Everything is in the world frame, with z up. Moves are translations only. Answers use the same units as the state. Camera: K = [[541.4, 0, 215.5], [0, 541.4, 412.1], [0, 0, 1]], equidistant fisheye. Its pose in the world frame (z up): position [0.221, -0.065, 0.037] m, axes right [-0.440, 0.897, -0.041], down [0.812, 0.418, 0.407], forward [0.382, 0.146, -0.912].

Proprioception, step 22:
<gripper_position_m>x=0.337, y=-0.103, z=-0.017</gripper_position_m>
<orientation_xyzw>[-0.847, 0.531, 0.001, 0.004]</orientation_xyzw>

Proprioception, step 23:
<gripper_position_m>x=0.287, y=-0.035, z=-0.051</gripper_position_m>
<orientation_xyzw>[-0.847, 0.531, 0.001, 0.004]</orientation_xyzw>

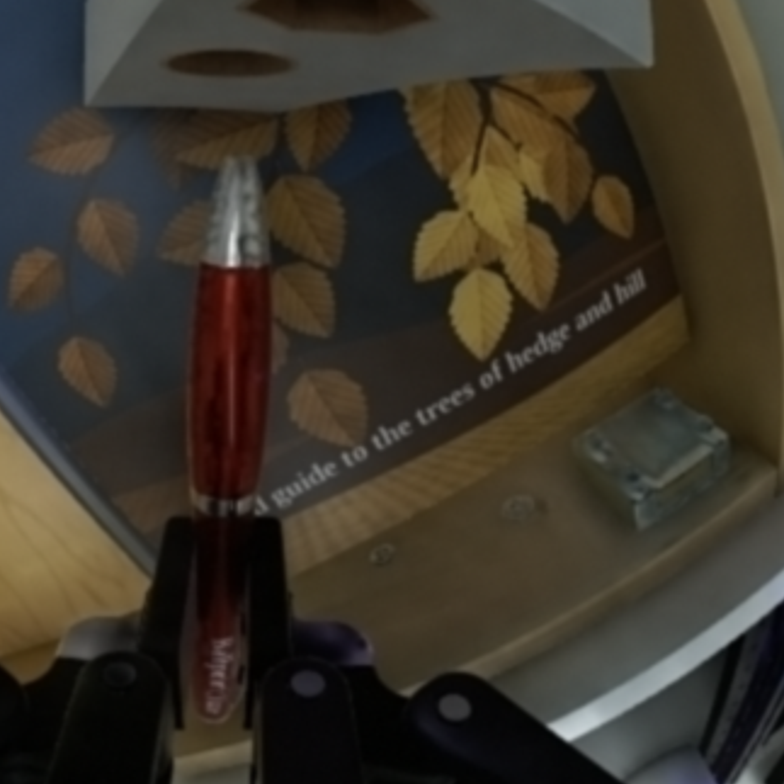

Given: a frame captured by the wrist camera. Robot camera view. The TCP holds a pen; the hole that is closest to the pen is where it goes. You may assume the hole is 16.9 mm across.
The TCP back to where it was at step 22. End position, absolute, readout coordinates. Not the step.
x=0.337, y=-0.103, z=-0.017
